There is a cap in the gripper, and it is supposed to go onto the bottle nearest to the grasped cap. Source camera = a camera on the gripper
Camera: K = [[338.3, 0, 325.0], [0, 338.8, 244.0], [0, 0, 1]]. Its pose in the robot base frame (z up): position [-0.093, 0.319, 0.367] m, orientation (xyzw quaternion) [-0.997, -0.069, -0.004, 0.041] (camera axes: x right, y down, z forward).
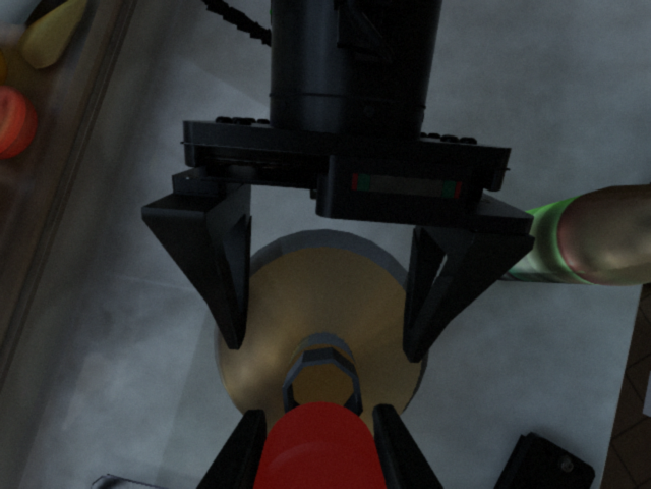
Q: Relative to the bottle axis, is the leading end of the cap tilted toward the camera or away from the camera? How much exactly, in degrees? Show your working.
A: Leading end at [319, 454]
10 mm back along its center line: [319, 479]
If it were straight, that would be at [319, 475]
The difference has a component of 3.9 px away from the camera
At about 4.15 px/mm, that's 3.9 / 4.15 = 0.9 mm
Its tail end leans asin(0.9 / 10) = 5° that way, so its leading end points toward the camera
Answer: Toward, 5 deg

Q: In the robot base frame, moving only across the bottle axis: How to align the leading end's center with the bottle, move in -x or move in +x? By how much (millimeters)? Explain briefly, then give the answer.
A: Move right ≈ 0.9 mm, along [0.99, 0.14, 0.00]
Move away from the camera ≈ -11.0 mm, along [0.14, -0.99, 0.00]
x: 0.9 × 0.99 + -11.0 × 0.14 = -0.6 mm
Answer: -x, 0.6 mm

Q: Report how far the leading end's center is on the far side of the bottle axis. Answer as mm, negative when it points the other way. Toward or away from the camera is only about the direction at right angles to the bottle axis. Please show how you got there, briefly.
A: Leading end at [319, 454], bottle at [322, 400]
Gap along the axis ≈ 10.8 mm
Pushed straight on, it lands at [319, 436]
Its miss has a component of 36.0 px away from the camera
Scale that way ≈ 3.29 px/mm
Offset = 36.0 / 3.29 = 10.9 mm
Answer: +10.9

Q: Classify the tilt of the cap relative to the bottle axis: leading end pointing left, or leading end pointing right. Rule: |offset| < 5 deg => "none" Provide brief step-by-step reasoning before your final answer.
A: Leading end at [319, 454]
10 mm back along its center line: [319, 479]
If it were straight, that would be at [319, 475]
The difference has a component of 0.1 px right
At about 3.94 px/mm, that's 0.1 / 3.94 = 0.0 mm
Its tail end leans asin(0.0 / 10) = 0° that way
Answer: none

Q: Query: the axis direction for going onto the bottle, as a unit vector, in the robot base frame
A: [0.00, 0.00, -1.00]

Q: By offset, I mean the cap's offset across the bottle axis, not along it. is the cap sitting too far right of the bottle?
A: no

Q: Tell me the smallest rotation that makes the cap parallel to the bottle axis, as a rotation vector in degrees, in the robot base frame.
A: [-5, -1, 0]

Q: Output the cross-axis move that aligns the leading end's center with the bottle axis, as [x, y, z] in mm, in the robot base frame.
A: [-0.7, 11.0, 0.0]
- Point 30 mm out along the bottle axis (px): [323, 449]
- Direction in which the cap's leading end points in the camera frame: [-0.02, -0.01, 1.00]
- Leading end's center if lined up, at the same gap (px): [322, 414]
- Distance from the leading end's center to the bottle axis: 11.0 mm
